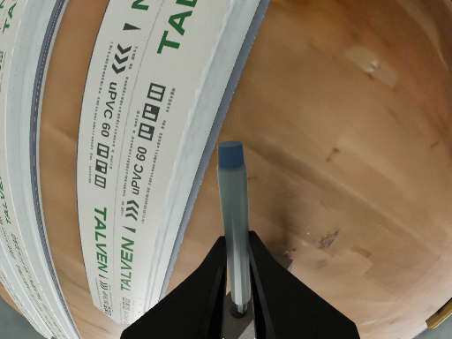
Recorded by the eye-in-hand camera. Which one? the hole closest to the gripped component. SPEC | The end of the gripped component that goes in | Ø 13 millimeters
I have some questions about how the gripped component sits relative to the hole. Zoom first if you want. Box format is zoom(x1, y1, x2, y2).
zoom(180, 239, 280, 339)
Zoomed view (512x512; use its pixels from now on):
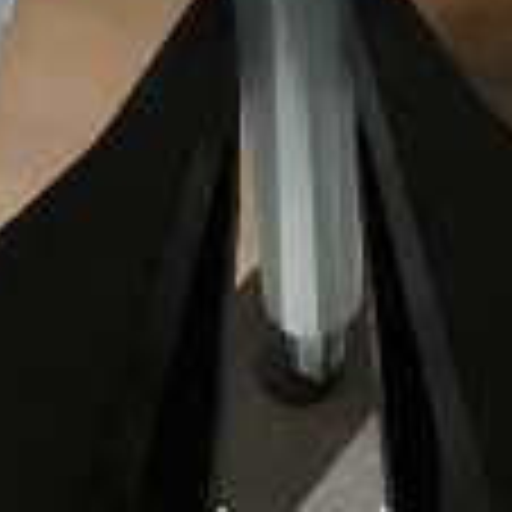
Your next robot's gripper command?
Move the gripped component 2 mm left and 5 mm away from the camera. Then push it straight in.
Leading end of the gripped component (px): (317, 378)
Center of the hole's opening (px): (301, 368)
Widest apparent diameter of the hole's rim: 94 px
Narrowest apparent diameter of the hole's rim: 76 px
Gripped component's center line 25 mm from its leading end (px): (312, 294)
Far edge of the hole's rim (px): (299, 330)
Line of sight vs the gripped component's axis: 29 degrees
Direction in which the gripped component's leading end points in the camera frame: [0.08, 0.93, 0.37]
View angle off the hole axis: 29 degrees
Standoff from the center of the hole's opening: 5 mm
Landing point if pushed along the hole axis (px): (318, 391)
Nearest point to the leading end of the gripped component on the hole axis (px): (300, 355)
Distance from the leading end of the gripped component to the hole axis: 5 mm
